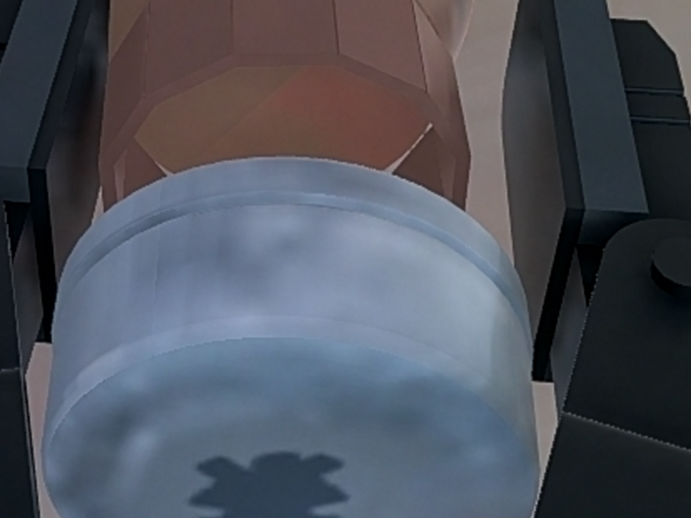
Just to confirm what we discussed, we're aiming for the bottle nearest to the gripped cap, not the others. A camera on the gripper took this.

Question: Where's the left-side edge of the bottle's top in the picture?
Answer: [97, 201]

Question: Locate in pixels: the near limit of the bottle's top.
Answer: [280, 49]

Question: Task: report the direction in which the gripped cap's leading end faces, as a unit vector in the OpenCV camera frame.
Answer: [0.06, -0.65, 0.76]

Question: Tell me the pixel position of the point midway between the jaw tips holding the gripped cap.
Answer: [315, 49]

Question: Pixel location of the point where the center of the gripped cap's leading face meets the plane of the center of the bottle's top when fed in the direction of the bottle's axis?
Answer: [287, 213]

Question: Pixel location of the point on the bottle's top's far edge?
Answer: [288, 320]

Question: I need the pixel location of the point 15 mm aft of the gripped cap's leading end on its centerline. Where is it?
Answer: [283, 471]

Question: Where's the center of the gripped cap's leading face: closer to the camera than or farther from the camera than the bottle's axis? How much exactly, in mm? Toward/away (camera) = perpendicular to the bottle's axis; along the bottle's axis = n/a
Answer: farther, 2 mm

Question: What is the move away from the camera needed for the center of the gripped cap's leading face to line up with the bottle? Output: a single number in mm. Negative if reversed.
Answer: -2

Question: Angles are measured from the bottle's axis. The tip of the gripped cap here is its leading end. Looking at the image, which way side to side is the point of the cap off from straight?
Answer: Right

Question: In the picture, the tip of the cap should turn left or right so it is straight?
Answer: left

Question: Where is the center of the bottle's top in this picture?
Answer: [284, 196]

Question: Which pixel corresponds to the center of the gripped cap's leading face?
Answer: [291, 325]
